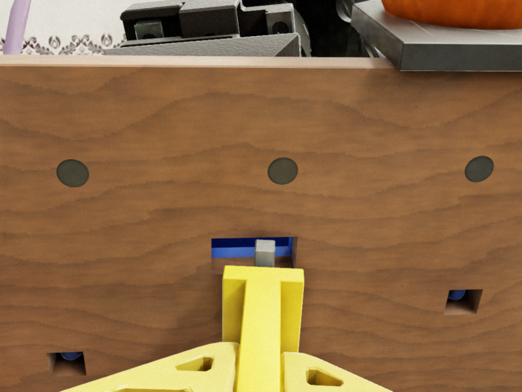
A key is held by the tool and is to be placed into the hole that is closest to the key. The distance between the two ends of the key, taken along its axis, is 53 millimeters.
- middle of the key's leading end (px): (263, 271)
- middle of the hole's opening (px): (254, 255)
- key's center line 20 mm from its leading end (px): (260, 338)
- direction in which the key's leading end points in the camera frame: [0.03, -0.49, 0.87]
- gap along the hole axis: 3.6 mm
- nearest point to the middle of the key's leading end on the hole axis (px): (255, 265)

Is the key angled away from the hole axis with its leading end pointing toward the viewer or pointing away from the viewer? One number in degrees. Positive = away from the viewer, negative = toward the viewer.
+2

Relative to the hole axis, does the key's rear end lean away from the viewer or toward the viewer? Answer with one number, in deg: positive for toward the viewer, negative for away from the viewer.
+2

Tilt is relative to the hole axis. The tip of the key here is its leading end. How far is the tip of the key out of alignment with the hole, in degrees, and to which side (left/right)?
7 degrees, right

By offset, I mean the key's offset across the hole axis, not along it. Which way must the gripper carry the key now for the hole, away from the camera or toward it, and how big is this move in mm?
Toward the camera, 1.8 mm.
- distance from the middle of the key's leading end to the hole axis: 2.4 mm
